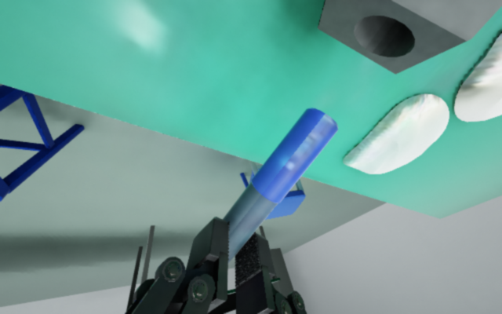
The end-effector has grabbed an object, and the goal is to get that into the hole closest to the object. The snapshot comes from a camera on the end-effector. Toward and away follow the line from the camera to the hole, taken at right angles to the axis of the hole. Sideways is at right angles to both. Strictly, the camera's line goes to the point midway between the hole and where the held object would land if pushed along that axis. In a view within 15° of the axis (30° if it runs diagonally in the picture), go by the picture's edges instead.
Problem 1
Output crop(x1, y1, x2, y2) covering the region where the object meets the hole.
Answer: crop(200, 0, 460, 260)
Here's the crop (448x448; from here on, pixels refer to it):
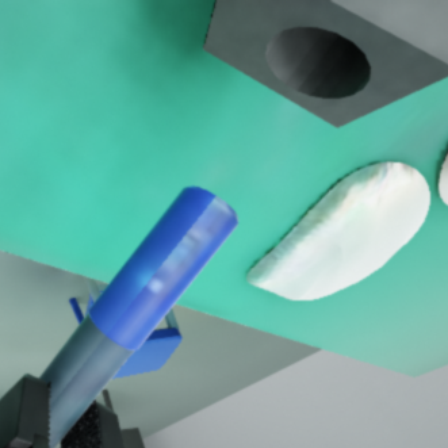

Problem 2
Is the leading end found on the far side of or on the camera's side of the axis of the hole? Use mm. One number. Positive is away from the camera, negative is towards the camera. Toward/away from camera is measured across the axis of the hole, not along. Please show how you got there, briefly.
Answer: Leading end at (212, 203), hole at (312, 66)
Gap along the axis ≈ 31.6 mm
Pushed straight in, it lands at (306, 78)
Its miss has a component of 13.8 px away from the camera
Scale that way ≈ 3.09 px/mm
Offset = 13.8 / 3.09 = 4.5 mm
Answer: 4.5

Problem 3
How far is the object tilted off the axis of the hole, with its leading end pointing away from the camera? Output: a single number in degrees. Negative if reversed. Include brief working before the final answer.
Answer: If it were straight, the object would be seen about 84° from end-on
It's seen about 76° from end-on
Its tail end leans 84 - 76 = 8° towards the camera, so its leading end points away from the camera
Answer: 8
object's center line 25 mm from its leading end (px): (151, 280)
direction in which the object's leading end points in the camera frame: [0.58, -0.79, -0.18]
